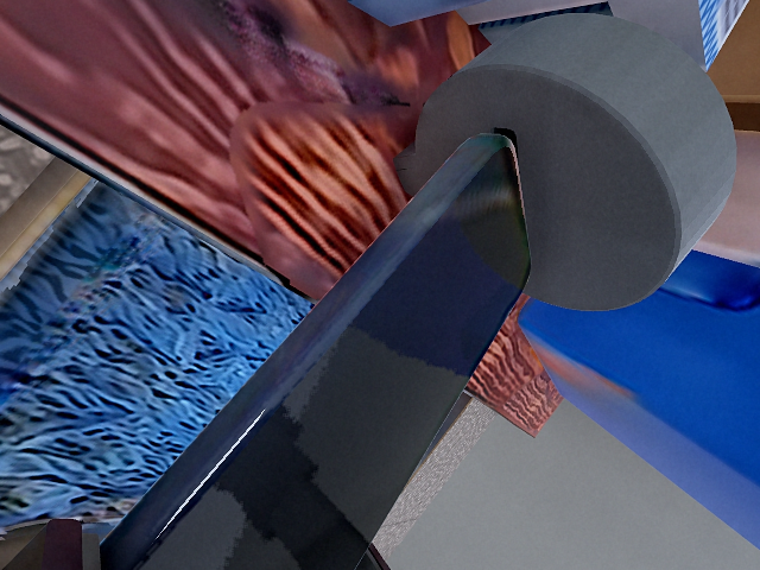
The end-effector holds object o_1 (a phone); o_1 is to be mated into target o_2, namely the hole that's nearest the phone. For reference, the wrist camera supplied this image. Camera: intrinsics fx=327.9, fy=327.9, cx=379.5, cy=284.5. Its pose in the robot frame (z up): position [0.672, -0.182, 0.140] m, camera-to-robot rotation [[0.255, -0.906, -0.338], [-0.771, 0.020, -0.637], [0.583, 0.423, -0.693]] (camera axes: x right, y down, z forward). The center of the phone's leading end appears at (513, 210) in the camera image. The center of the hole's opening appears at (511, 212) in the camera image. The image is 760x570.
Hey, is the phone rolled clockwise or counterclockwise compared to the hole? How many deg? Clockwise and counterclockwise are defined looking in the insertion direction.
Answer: 1 degree clockwise
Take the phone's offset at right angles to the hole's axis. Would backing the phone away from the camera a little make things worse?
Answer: No
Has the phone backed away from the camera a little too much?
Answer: No
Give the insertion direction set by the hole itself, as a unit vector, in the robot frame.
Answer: [0.71, -0.70, 0.00]
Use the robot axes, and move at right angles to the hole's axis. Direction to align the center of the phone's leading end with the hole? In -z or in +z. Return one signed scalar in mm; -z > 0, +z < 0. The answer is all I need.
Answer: 13.0
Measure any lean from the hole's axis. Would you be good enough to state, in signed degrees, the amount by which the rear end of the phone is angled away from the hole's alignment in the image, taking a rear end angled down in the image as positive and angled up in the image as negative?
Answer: +10°
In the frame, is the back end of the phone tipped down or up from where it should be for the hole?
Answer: down
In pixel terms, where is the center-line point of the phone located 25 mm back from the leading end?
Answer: (471, 271)
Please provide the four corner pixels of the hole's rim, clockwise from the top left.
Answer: (488, 126), (515, 129), (528, 274), (508, 265)
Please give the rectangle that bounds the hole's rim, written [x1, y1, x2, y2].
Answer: [488, 126, 528, 274]
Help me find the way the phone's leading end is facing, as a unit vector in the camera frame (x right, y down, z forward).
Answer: [0.59, -0.77, 0.24]
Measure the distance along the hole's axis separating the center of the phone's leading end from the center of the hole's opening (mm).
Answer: 14.0
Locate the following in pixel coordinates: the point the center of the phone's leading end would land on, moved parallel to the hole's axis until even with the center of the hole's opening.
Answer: (541, 183)
